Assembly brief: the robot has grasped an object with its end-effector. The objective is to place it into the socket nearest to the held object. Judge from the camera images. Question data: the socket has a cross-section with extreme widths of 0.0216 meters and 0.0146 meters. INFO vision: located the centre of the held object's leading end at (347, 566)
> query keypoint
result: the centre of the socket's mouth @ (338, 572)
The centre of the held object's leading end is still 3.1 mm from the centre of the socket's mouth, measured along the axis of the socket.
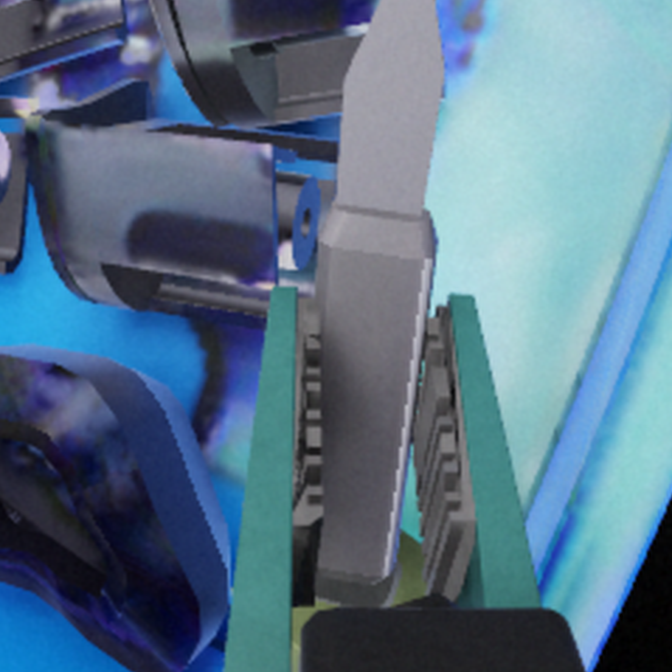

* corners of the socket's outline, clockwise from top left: (297, 533), (400, 559), (382, 613), (274, 585)
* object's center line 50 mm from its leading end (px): (368, 352)
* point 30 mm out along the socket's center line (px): (348, 461)
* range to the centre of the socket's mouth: 19.9 cm
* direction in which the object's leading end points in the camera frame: [-0.08, 0.84, 0.54]
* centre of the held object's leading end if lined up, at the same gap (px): (339, 562)
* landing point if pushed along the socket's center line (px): (346, 576)
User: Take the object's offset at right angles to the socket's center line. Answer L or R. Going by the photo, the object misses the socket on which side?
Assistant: R
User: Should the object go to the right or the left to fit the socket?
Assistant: It should go to the left.
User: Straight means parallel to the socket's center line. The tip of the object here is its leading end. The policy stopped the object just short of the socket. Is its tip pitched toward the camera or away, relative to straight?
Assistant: Its tip is pitched toward the camera.
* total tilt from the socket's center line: 3 degrees
